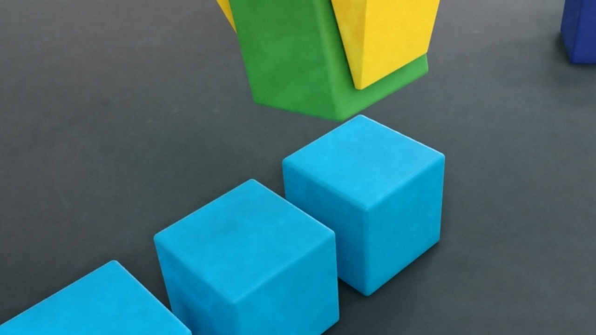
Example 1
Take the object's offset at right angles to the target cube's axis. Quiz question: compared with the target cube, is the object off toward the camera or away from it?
Toward it
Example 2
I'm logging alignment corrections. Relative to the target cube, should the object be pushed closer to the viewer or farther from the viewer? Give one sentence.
It should be pushed farther from the viewer.
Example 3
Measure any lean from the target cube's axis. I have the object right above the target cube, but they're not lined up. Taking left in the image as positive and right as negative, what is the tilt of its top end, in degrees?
8.5°
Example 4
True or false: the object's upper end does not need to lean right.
false
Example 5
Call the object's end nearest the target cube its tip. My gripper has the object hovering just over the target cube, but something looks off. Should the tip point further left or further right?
Further left.
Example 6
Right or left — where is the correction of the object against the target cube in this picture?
Right
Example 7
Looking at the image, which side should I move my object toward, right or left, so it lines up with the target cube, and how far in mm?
Right, 5.0 mm
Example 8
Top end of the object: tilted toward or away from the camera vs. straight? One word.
away
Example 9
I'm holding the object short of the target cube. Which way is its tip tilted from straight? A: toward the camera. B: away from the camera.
A
